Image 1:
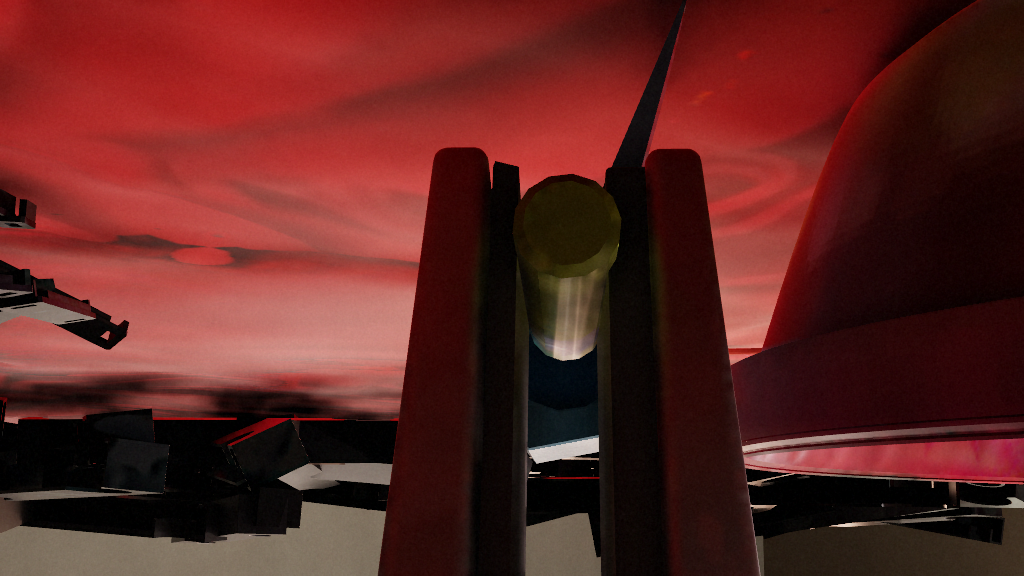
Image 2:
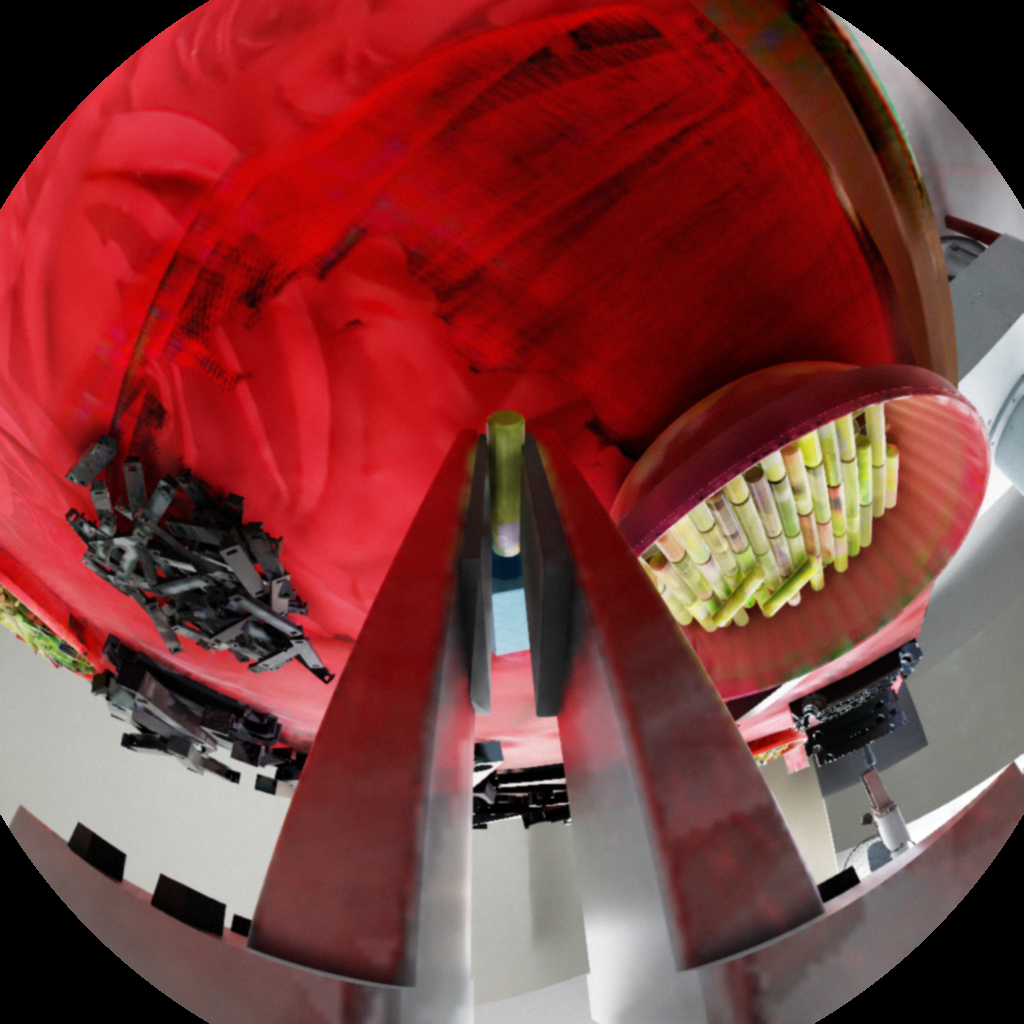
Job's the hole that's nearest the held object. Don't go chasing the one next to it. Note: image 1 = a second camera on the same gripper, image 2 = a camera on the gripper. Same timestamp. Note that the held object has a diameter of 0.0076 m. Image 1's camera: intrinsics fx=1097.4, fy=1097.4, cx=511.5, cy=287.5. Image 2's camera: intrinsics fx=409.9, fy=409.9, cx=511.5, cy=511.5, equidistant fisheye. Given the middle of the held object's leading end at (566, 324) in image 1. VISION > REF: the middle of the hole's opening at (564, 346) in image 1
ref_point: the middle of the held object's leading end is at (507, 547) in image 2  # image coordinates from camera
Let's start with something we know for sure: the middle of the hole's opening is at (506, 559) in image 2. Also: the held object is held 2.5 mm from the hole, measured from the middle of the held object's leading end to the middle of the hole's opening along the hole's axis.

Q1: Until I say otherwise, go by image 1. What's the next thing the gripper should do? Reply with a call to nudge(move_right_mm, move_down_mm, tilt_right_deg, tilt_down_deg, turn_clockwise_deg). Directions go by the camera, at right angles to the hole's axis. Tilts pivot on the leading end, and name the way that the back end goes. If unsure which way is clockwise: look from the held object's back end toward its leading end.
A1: nudge(-0.2, 1.9, 0, 1, 0)
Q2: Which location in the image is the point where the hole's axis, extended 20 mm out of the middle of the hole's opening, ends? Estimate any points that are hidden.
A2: (564, 313)
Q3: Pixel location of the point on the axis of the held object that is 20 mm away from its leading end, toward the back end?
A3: (566, 279)
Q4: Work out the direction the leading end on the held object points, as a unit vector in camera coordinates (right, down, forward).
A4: [0.05, 0.22, 0.97]
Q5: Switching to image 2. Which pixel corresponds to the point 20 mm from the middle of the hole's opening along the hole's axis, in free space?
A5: (505, 501)
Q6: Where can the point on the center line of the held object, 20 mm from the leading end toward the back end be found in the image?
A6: (506, 485)
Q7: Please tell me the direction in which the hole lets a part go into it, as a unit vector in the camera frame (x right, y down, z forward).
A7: [0.00, 0.72, 0.69]
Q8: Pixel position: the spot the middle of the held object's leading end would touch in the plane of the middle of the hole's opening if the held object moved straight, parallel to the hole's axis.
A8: (507, 554)
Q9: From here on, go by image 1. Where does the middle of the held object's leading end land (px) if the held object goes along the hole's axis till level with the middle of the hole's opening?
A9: (566, 328)
